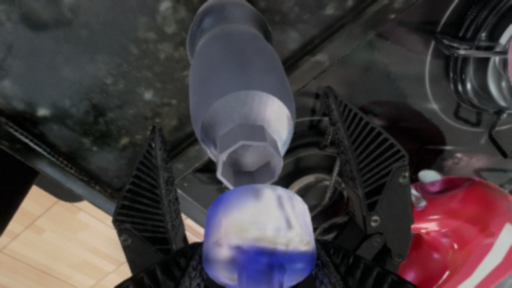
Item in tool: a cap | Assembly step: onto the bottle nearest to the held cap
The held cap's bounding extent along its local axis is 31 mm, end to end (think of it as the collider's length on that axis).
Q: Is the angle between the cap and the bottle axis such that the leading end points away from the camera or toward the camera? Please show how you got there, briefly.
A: Leading end at x=258, y=218
20 mm back along its center line: x=260, y=283
If it were straight, that would be at x=268, y=278
The difference has a component of 4.5 px away from the camera
At about 2.51 px/mm, that's 4.5 / 2.51 = 1.8 mm
Its tail end leans asin(1.8 / 20) = 5° that way, so its leading end points toward the camera
Answer: Toward

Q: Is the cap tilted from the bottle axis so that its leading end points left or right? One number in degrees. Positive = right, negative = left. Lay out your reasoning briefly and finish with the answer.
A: Leading end at x=258, y=218
20 mm back along its center line: x=260, y=283
If it were straight, that would be at x=268, y=278
The difference has a component of 9.0 px left
At about 4.09 px/mm, that's 9.0 / 4.09 = 2.2 mm
Its tail end leans asin(2.2 / 20) = 6° that way, so its leading end points right
Answer: 6

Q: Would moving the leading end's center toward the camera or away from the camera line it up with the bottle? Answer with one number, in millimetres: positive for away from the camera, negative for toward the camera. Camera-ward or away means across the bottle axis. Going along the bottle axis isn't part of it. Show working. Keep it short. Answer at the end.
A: Leading end at x=258, y=218, bottle at x=249, y=168
Gap along the axis ≈ 29.6 mm
Pushed straight on, it lands at x=247, y=159
Its miss has a component of 8.8 px toward the camera
Scale that way ≈ 2.21 px/mm
Offset = 8.8 / 2.21 = 4.0 mm
Answer: 4.0
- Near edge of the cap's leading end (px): x=251, y=182
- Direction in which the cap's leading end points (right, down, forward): [-0.02, -0.63, 0.77]
